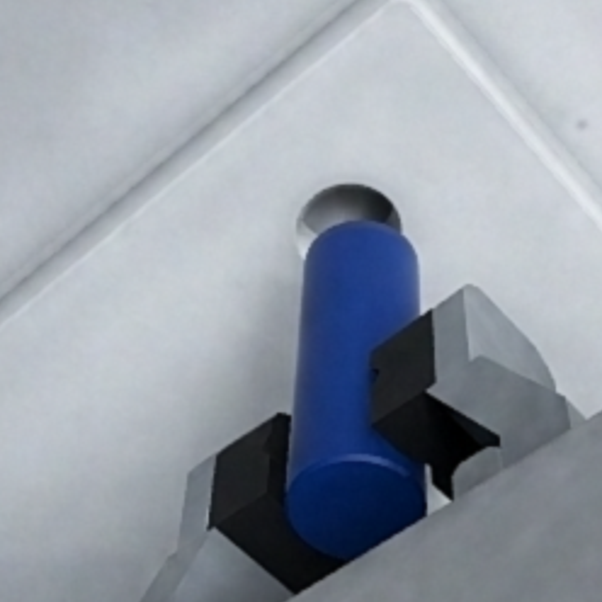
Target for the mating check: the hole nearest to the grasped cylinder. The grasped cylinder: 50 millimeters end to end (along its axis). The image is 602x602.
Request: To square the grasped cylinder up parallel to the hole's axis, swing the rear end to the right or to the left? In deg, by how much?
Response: right, 4°
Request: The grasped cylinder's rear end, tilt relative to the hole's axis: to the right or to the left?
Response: left
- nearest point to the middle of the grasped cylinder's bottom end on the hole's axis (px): (357, 316)
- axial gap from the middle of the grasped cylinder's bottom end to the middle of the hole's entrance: 27 mm
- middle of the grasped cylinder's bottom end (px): (361, 267)
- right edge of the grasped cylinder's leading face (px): (419, 263)
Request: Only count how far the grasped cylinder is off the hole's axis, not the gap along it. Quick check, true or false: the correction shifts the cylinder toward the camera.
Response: False
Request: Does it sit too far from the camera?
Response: No.
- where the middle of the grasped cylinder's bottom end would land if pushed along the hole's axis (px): (352, 187)
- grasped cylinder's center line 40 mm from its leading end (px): (356, 454)
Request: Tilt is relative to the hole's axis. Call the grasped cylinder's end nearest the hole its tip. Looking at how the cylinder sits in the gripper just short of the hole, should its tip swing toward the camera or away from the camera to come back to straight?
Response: Its tip should swing 6° away from the camera.
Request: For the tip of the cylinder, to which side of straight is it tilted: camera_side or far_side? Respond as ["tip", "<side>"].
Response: ["tip", "camera_side"]
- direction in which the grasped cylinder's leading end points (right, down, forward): [0.03, -0.59, 0.81]
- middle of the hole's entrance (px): (348, 233)
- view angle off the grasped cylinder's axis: 34°
